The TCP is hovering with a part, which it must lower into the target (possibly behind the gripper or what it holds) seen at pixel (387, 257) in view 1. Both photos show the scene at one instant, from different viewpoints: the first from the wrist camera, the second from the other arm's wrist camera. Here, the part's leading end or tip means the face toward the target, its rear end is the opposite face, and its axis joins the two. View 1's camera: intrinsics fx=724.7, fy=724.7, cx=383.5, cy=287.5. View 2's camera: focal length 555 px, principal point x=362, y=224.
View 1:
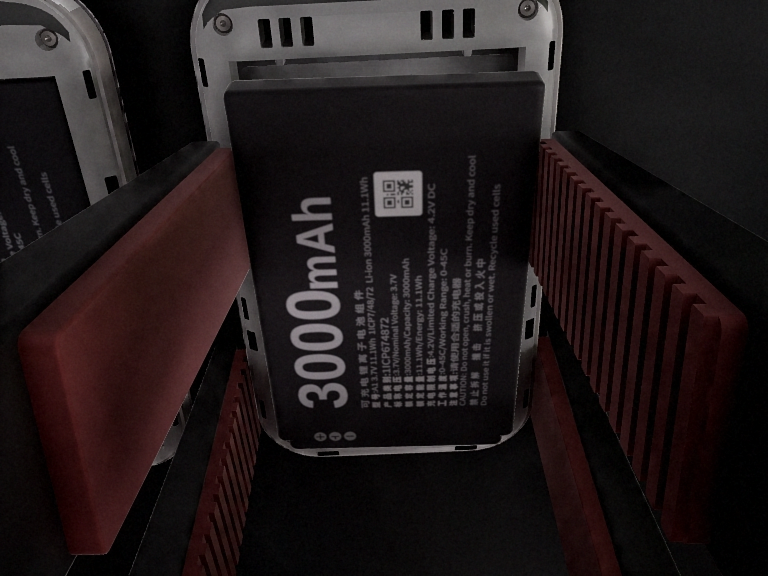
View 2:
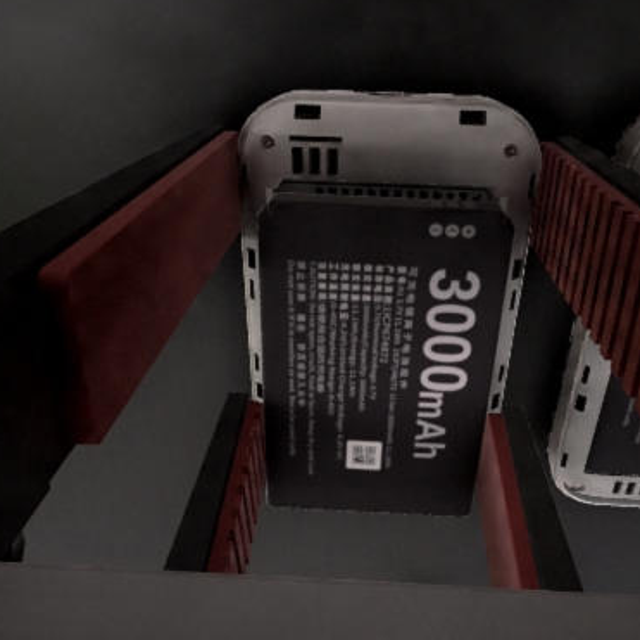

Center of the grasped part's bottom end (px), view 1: x=390, y=277
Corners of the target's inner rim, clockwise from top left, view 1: x=226, y=59, x=527, y=43, x=507, y=406, x=283, y=416
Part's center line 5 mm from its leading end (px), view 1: x=390, y=292
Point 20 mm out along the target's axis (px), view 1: x=389, y=315
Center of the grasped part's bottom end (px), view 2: x=376, y=360
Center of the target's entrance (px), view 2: x=379, y=339
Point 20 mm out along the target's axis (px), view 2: x=377, y=400
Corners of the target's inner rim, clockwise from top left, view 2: x=263, y=174, x=511, y=184, x=469, y=469, x=278, y=458
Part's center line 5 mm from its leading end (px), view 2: x=376, y=374
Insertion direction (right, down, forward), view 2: [0.04, -0.41, 0.91]
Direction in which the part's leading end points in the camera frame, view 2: [0.03, -0.37, 0.93]
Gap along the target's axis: 8 mm
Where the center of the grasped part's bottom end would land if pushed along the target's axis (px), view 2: x=377, y=339
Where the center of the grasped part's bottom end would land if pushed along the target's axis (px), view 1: x=389, y=257

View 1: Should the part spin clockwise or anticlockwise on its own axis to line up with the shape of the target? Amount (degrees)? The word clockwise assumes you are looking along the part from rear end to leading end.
1 degree anticlockwise

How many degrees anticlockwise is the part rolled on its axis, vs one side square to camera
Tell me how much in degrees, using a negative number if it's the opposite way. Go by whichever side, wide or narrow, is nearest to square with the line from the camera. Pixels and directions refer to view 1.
1

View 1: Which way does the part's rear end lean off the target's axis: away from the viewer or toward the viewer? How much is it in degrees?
2 degrees away

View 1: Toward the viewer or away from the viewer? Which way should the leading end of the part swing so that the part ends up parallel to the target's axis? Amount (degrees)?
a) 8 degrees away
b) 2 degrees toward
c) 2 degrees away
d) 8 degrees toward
c
